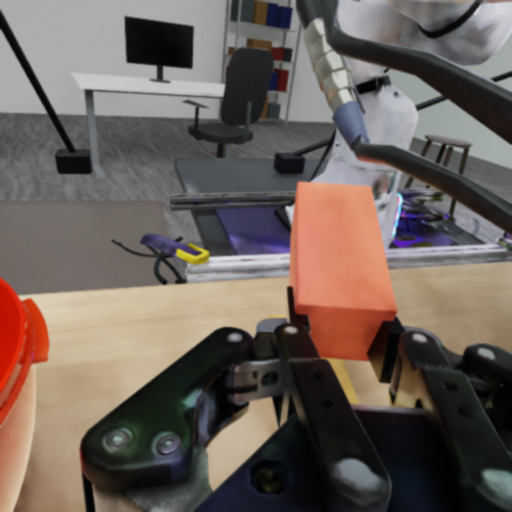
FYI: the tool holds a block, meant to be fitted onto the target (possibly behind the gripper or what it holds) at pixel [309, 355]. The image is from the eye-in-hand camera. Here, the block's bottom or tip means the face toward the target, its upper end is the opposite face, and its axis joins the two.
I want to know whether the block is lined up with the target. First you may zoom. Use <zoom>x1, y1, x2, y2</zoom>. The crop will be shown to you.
<zoom>160, 130, 470, 440</zoom>
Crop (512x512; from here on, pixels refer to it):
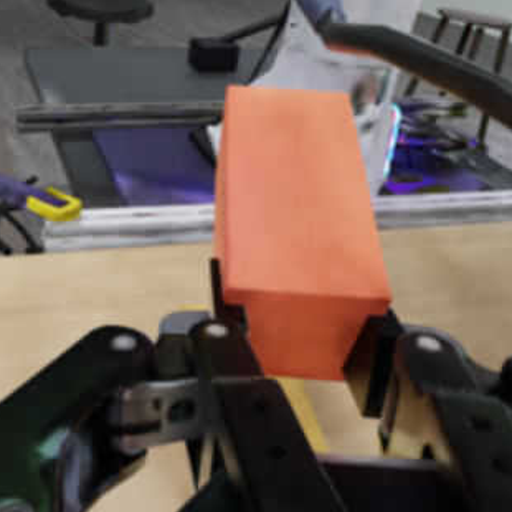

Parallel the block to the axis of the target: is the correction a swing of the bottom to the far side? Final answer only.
No

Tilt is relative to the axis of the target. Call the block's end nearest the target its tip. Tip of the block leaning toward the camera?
No

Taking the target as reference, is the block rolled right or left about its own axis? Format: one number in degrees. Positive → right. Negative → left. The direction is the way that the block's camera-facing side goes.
-8

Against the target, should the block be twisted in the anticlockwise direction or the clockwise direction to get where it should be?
anticlockwise

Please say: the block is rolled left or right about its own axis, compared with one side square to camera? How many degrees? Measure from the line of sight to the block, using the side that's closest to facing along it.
Right, 13 degrees
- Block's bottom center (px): (274, 263)
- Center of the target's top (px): (247, 373)
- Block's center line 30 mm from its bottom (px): (291, 192)
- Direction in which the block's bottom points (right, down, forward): [-0.02, 0.70, 0.72]
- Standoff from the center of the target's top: 45.2 mm
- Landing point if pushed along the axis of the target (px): (247, 374)
